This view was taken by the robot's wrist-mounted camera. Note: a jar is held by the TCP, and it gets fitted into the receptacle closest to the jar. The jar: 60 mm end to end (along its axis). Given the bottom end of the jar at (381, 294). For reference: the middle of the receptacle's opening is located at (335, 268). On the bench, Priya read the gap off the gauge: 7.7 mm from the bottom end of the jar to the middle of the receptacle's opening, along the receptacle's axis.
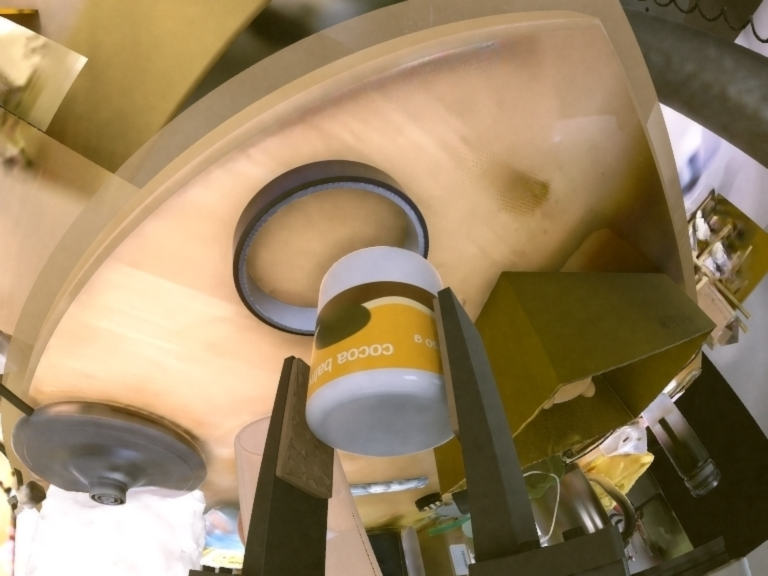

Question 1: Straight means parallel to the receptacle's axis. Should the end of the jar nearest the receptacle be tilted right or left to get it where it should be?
left

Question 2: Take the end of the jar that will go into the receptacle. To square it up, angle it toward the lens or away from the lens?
Toward the lens

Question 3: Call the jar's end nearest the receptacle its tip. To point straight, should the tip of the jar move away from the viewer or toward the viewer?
toward

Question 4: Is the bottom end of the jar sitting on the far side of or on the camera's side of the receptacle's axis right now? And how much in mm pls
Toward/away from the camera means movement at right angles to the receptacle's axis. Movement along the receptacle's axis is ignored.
15.3 mm to the far side

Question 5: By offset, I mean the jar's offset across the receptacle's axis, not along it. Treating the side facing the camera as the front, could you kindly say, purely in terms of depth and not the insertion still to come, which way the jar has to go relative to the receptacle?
Toward the front
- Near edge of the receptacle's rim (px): (303, 196)
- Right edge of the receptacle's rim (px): (418, 235)
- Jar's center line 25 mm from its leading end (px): (384, 342)
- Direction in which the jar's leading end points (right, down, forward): [-0.04, -0.68, 0.73]
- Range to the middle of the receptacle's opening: 15.4 cm
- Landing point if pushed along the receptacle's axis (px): (376, 282)
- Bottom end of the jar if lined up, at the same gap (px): (339, 281)
